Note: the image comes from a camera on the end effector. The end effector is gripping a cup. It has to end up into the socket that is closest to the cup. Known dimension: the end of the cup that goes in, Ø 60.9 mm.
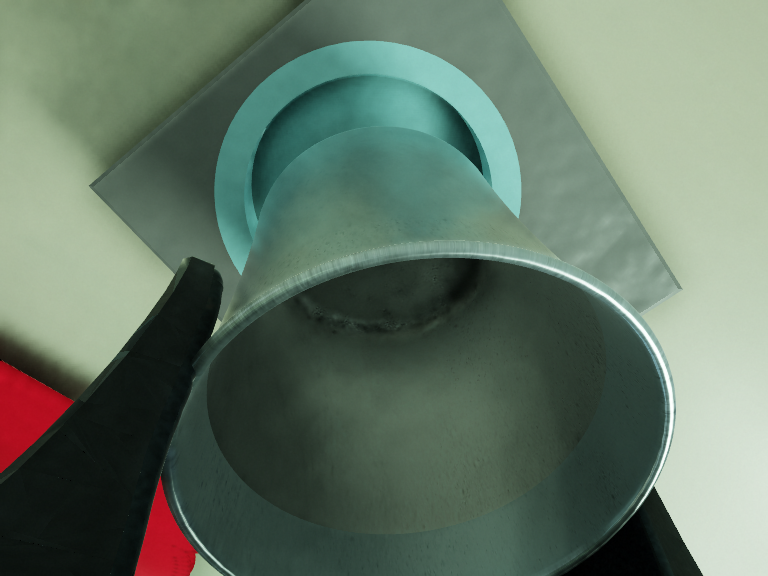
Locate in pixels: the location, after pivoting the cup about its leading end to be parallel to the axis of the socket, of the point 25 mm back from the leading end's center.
(382, 274)
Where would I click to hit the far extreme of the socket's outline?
(380, 315)
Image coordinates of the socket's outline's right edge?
(492, 191)
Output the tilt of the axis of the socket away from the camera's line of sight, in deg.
16
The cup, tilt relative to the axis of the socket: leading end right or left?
Left
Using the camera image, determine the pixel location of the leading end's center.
(378, 237)
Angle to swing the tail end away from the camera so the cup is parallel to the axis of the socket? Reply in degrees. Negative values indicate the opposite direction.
-9
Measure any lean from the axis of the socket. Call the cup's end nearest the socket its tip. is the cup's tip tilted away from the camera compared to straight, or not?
no
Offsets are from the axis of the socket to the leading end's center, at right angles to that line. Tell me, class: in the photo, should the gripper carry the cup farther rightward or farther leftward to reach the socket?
It should carry it farther leftward.
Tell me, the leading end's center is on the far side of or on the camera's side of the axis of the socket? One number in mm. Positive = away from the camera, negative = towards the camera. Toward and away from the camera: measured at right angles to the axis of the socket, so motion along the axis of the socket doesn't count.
+5.6
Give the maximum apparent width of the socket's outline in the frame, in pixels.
248
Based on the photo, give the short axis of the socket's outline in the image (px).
240
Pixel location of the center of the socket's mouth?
(369, 204)
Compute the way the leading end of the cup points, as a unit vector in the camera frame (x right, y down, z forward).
[-0.10, -0.52, 0.85]
